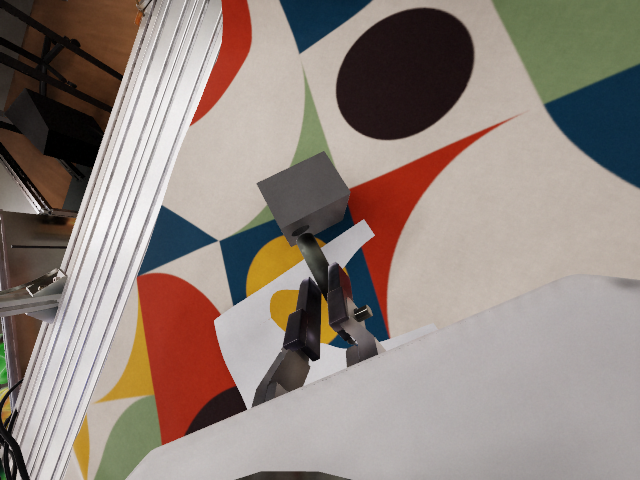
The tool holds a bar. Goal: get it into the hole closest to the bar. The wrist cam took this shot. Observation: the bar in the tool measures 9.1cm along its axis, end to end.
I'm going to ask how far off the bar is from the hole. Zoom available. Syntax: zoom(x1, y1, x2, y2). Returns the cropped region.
zoom(240, 210, 340, 310)
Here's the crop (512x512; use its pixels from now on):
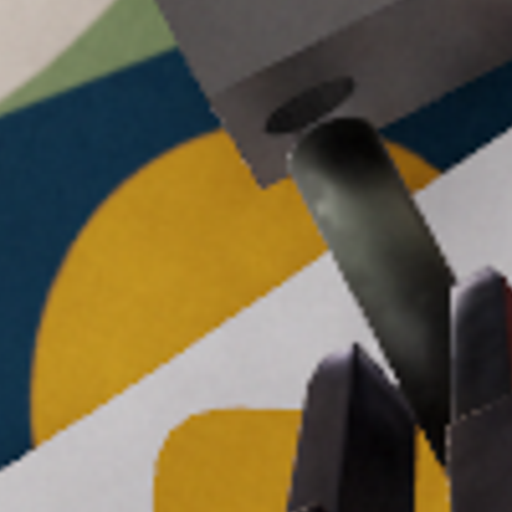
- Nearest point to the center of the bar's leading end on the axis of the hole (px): (321, 128)
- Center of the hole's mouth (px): (310, 107)
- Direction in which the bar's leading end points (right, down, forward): [-0.47, -0.86, 0.20]
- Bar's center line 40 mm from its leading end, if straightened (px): (443, 350)
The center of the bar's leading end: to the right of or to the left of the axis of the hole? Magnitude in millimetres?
Left, 0.2 mm
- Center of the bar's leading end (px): (319, 126)
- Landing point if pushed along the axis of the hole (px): (308, 105)
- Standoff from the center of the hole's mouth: 4.0 mm
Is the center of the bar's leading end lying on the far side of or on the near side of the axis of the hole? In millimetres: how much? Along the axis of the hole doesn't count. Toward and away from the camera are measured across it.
Unclear from this view: probably between 8.0 mm to the near side and 4.0 mm to the far side. I'd look again from closer, or from another side.
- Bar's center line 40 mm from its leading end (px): (439, 353)
